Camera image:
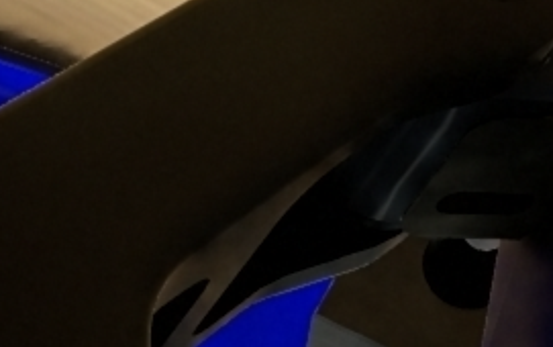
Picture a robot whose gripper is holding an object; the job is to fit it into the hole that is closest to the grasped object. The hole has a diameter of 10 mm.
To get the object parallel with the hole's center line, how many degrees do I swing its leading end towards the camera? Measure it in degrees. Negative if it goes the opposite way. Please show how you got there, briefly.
Leading end at (479, 236)
10 mm back along its center line: (522, 178)
If it were straight, that would be at (492, 191)
The difference has a component of 23.5 px away from the camera
At about 9.1 px/mm, that's 23.5 / 9.1 = 2.6 mm
Its rear end leans asin(2.6 / 10) = 15° that way, so its leading end points towards the camera
Answer: -15
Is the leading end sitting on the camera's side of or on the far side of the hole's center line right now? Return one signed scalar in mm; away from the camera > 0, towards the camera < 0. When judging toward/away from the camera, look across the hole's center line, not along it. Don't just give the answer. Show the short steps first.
Leading end at (479, 236), hole at (469, 264)
Gap along the axis ≈ 6.8 mm
Pushed straight in, it lands at (470, 264)
Its miss has a component of 0.4 px towards the camera
Scale that way ≈ 8.9 px/mm
Offset = 0.4 / 8.9 = 0.0 mm
Answer: 0.0
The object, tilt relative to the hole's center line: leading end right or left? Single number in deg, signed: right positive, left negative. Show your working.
Leading end at (479, 236)
10 mm back along its center line: (522, 178)
If it were straight, that would be at (492, 191)
The difference has a component of 25.2 px right
At about 9.99 px/mm, that's 25.2 / 9.99 = 2.5 mm
Its rear end leans asin(2.5 / 10) = 14° that way, so its leading end points left
Answer: -14
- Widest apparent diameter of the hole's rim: 94 px
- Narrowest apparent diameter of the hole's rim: 88 px
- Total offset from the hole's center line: 0.1 mm
